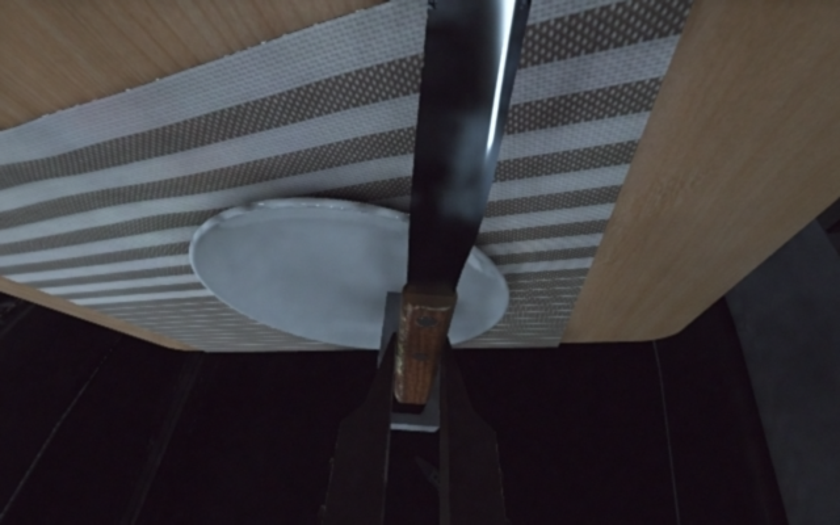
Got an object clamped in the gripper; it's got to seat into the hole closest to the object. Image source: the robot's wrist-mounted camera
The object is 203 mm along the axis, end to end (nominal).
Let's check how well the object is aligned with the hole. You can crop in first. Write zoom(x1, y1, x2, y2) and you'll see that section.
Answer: zoom(350, 310, 490, 450)
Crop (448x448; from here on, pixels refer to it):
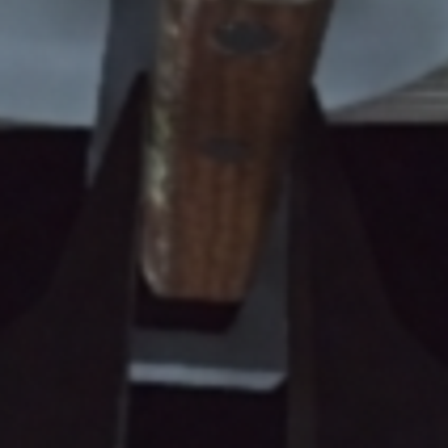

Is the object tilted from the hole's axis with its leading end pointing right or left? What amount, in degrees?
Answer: Left, 1.3 deg

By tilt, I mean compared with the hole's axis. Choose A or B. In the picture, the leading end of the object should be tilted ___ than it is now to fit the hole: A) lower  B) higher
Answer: B

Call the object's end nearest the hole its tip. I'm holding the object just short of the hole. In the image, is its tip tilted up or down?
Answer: Down

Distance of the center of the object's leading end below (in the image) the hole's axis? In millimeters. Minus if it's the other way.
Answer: 0.7
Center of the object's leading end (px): (201, 261)
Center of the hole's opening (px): (180, 279)
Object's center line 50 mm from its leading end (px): (221, 148)
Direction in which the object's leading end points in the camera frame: [-0.07, 0.62, 0.78]

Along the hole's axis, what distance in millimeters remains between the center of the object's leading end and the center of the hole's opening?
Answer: Unclear when looking along the axis: probably 19 to 40 mm. A side view would help.
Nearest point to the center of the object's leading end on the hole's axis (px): (181, 257)
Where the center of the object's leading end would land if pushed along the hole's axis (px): (198, 284)
